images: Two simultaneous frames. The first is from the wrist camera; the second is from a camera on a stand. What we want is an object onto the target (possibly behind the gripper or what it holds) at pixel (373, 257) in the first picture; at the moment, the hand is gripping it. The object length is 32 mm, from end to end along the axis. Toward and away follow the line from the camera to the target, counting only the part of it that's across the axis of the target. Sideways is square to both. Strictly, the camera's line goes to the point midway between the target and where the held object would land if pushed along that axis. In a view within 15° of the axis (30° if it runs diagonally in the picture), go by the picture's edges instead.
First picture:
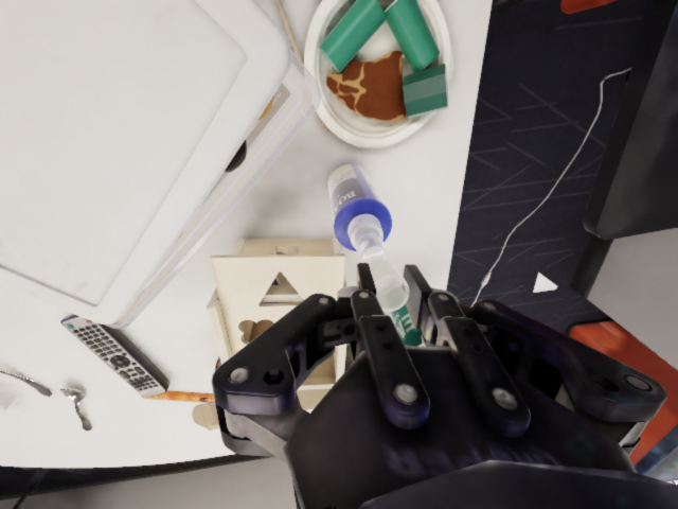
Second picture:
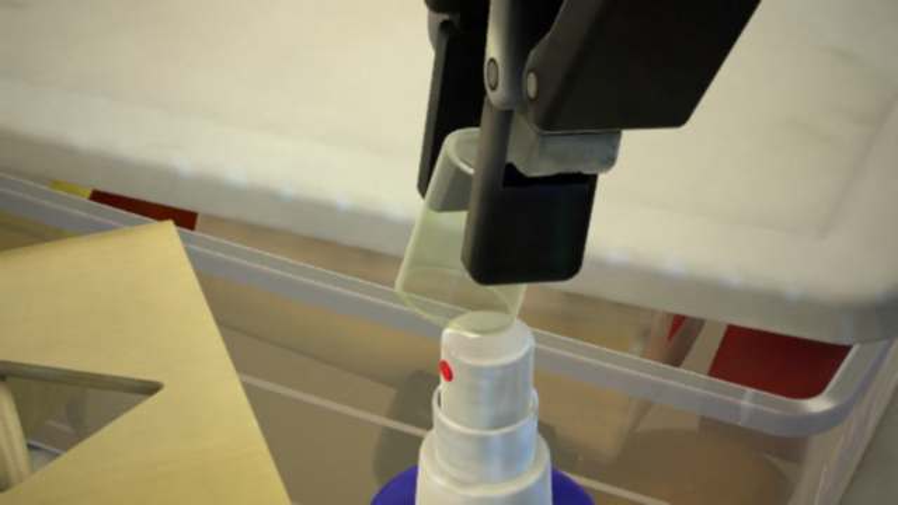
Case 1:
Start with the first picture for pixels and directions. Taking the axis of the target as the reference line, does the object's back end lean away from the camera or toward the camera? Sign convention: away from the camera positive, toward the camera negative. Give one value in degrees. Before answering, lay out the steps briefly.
If it were straight, the object would be seen about 38° from end-on
It's seen about 20° from end-on
Its back end leans 38 - 20 = 18° toward the camera, so its leading end points away from the camera
Final answer: -18
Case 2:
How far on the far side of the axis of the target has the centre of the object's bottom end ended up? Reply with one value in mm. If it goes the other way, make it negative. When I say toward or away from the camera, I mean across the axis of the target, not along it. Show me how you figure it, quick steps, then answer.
The first picture: leading end at (380, 276), target at (373, 257)
The second picture: leading end at (455, 302), target at (487, 336)
Let g be the gap along the axis, d the offset away from the first picture's camera, and s the offset to the right in the first picture
s ≈ -0.1 mm
In the first picture it looks 13.8 mm out along the axis: 0.56 g + 0.83 d = 13.8
In the second picture it looks 6.4 mm out along the axis: 0.78 g - 0.42 d - 0.47 s = 6.4
Solving: g = 12.5 mm, d = 8.2 mm
Final answer: +8.2
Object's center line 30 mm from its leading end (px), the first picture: (389, 292)
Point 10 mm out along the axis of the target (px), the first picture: (376, 265)
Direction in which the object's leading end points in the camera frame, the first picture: [-0.02, -0.22, 0.97]
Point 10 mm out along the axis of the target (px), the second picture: (488, 295)
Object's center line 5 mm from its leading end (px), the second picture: (462, 279)
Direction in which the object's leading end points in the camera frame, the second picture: [-0.28, 0.86, 0.44]
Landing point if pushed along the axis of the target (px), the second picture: (455, 353)
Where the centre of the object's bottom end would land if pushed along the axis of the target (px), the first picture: (376, 266)
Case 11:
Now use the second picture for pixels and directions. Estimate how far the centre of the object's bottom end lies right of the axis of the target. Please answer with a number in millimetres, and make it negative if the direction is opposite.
-6.3
